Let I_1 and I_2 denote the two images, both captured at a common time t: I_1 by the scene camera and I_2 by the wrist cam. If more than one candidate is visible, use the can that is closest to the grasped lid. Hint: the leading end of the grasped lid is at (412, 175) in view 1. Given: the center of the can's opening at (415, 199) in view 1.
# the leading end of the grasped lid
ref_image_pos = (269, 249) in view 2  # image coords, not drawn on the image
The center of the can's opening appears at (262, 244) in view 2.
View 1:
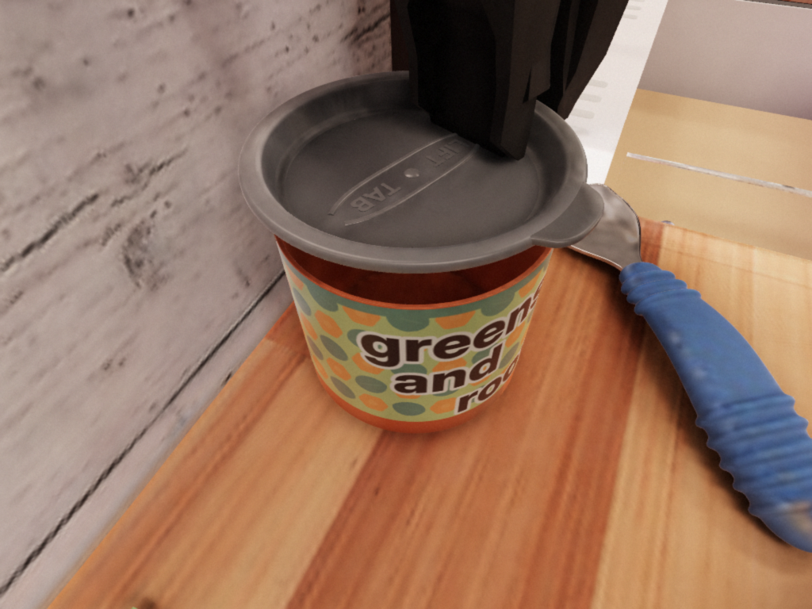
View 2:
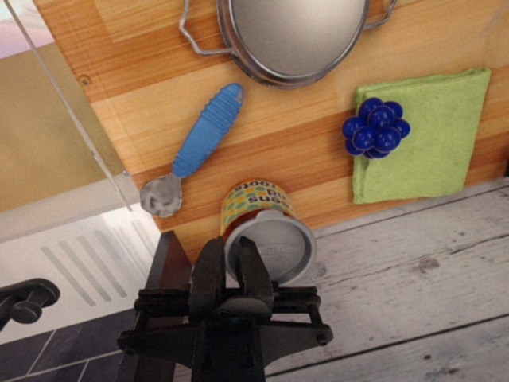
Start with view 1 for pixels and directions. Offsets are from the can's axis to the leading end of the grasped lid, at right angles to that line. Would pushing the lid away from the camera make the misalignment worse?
No
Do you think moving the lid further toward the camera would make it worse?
Yes
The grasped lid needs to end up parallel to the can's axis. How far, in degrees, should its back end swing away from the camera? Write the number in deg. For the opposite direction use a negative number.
0
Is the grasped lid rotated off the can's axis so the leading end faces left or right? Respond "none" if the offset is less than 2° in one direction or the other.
none
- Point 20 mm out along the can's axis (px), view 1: (415, 114)
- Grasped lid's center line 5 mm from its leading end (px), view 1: (412, 153)
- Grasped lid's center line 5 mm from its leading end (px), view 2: (270, 254)
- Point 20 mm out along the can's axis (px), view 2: (266, 262)
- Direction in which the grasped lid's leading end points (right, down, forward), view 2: [-0.08, -0.45, 0.89]
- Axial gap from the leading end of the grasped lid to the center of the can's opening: 9.0 mm
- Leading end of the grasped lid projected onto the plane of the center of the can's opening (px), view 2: (267, 241)
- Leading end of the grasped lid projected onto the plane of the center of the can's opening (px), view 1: (412, 210)
